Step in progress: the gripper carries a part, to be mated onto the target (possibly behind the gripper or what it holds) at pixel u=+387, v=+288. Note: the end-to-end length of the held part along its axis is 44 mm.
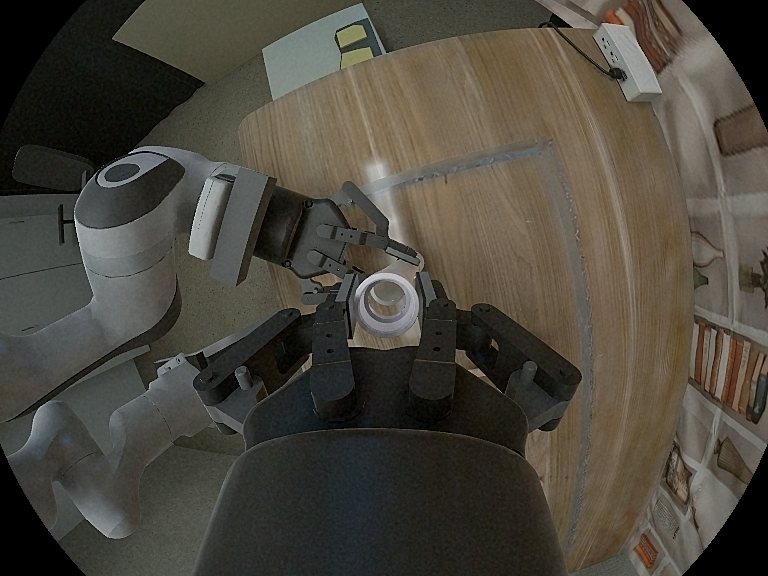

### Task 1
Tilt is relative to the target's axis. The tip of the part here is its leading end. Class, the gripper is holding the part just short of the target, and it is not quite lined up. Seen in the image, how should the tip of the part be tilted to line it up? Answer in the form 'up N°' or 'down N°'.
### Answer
up 5°

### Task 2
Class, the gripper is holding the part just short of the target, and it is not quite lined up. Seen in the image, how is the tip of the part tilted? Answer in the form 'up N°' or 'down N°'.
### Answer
down 5°

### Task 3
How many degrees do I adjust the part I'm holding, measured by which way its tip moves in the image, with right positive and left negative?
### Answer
9°

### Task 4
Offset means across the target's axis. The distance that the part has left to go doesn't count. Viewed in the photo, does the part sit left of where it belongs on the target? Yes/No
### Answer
No
